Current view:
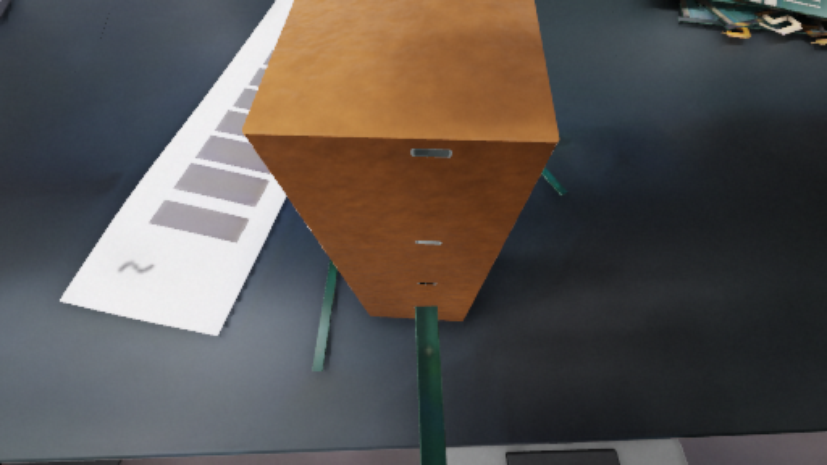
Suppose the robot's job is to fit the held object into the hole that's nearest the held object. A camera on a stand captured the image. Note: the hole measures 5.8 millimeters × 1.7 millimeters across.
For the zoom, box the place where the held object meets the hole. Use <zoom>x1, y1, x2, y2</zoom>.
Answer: <zoom>320, 215, 570, 465</zoom>
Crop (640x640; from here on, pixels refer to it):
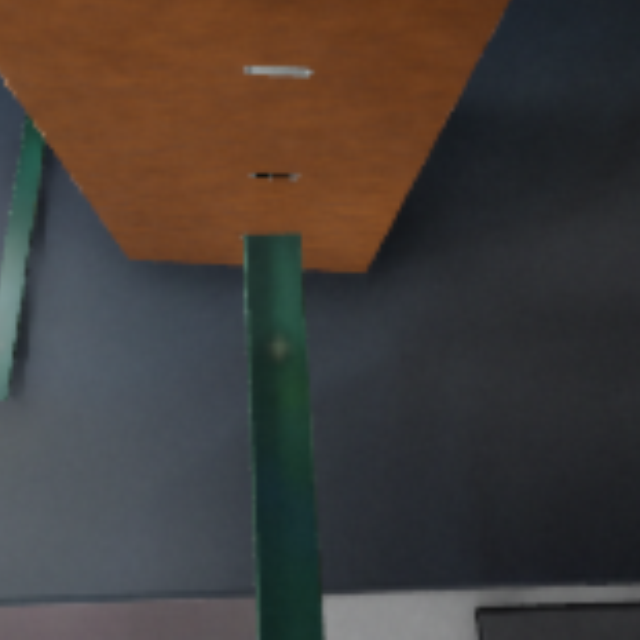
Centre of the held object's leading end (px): (271, 234)
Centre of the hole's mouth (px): (278, 71)
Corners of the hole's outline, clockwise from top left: (248, 66), (308, 69), (307, 76), (248, 73)
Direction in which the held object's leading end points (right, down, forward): [-0.04, -0.94, 0.34]
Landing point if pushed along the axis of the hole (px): (279, 70)
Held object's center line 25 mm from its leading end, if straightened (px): (256, 563)

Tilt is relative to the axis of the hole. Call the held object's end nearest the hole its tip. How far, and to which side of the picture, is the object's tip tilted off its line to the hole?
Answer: 5° to the left

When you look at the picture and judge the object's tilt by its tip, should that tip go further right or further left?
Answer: The tip should go further right.

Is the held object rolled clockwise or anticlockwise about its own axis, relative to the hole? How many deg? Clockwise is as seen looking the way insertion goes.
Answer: Can't tell exactly from this view: somewhere between 17° clockwise and 16° anticlockwise. I'd look again from closer, or from another side.

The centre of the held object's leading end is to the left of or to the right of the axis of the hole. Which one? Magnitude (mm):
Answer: Right, 0.1 mm
